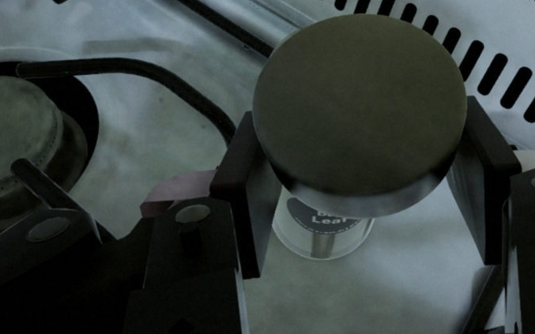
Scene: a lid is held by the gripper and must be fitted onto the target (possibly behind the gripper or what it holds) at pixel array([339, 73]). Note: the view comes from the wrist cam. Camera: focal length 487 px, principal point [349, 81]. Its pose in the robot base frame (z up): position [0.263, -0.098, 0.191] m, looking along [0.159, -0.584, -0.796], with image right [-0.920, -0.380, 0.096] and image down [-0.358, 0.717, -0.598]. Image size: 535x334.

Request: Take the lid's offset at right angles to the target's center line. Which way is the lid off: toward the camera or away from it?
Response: Toward the camera, 18 mm.

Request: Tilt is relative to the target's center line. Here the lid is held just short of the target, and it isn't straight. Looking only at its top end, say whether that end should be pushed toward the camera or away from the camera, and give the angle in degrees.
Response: Away from the camera, 4°

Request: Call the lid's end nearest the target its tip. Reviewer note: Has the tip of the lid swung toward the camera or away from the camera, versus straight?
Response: The tip has swung 4° away from the camera.

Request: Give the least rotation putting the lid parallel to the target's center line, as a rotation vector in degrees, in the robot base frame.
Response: [6, -7, 0]

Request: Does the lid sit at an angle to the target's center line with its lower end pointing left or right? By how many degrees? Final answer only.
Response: Right, 9°

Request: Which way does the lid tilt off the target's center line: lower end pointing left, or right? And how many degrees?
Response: Right, 9°

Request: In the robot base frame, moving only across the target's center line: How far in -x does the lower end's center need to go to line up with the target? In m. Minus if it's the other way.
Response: -0.011

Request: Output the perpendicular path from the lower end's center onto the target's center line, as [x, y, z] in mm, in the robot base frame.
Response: [11.3, -15.5, 0.0]

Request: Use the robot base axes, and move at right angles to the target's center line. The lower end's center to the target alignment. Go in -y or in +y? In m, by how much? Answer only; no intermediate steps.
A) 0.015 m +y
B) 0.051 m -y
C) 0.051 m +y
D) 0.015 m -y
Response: D
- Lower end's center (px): [360, 125]
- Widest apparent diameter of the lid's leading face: 194 px
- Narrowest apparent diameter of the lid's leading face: 170 px
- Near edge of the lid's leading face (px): [348, 220]
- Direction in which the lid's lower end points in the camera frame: [0.06, 0.56, 0.83]
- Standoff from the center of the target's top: 0.005 m
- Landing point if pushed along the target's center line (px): [358, 137]
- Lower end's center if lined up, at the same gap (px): [341, 60]
